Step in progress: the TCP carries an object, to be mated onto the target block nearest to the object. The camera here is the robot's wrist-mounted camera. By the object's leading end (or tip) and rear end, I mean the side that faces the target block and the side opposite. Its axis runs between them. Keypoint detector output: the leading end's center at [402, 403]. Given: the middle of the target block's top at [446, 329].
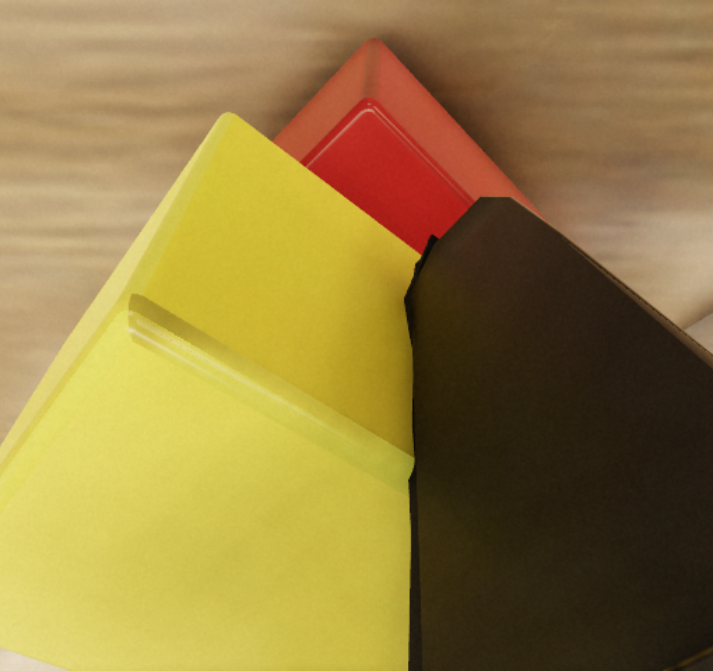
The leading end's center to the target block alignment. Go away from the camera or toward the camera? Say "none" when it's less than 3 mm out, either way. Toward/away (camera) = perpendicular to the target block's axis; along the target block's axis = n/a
Away
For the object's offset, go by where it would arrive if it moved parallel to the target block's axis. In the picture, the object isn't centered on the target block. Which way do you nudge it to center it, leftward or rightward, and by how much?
Rightward, 6 mm
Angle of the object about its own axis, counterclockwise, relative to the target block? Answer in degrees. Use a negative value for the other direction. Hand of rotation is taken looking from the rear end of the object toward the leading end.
6
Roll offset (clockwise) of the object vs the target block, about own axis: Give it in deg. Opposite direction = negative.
-6
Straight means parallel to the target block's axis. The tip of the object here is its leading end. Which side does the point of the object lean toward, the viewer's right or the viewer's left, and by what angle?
The viewer's left, 2°
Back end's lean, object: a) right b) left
a
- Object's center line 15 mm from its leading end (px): [409, 520]
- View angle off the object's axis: 42°
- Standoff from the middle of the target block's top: 25 mm
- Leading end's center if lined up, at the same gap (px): [461, 460]
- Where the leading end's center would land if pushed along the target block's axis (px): [399, 278]
